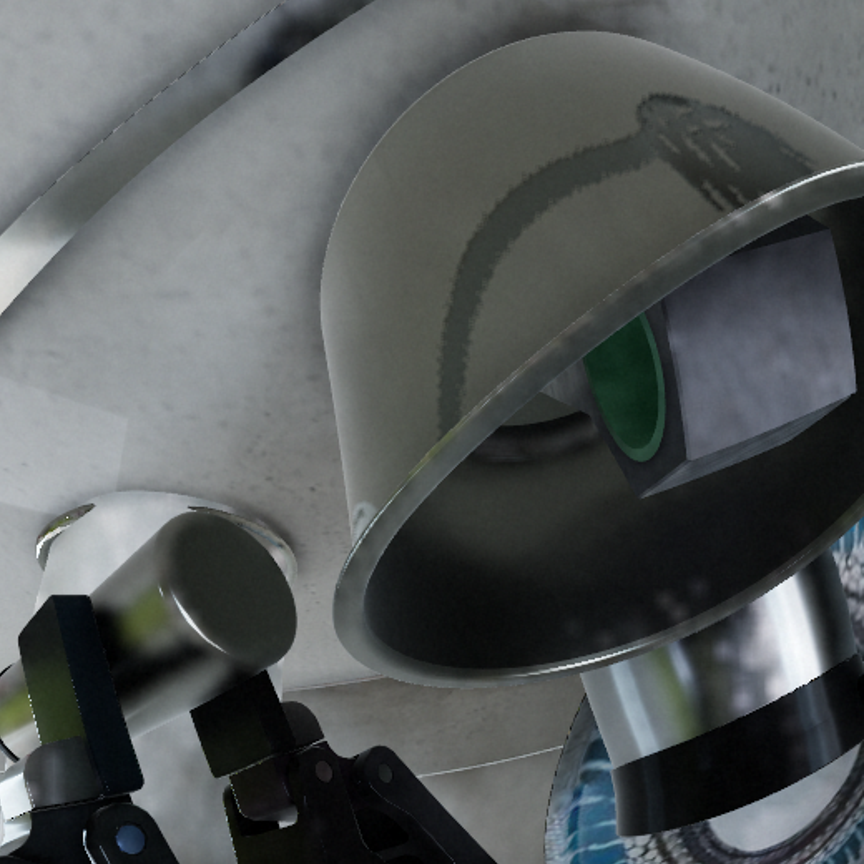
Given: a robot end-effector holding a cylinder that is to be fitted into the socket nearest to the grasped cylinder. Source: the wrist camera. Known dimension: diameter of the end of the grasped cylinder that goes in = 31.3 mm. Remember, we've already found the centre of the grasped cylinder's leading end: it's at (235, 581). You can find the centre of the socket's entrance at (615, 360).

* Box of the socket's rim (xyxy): [578, 270, 658, 449]
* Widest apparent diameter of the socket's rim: 184 px
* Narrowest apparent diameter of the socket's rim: 65 px
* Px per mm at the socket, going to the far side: 1.9
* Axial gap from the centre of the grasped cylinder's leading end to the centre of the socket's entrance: 78.5 mm
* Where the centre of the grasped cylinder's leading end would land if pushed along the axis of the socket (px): (682, 465)
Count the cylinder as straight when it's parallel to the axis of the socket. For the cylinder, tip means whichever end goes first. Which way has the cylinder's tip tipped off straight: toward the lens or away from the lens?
Toward the lens, by 16°.
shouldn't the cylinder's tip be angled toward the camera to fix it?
no
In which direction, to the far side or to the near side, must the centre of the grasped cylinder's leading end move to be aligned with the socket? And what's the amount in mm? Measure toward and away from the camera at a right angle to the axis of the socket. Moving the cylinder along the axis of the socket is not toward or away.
17.9 mm to the far side
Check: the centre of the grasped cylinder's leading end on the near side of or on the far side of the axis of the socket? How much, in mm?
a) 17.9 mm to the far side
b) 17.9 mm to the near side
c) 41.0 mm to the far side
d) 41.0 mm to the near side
b
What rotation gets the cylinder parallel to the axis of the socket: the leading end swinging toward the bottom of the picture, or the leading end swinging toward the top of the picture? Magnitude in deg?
24° down
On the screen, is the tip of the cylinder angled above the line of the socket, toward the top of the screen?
Yes
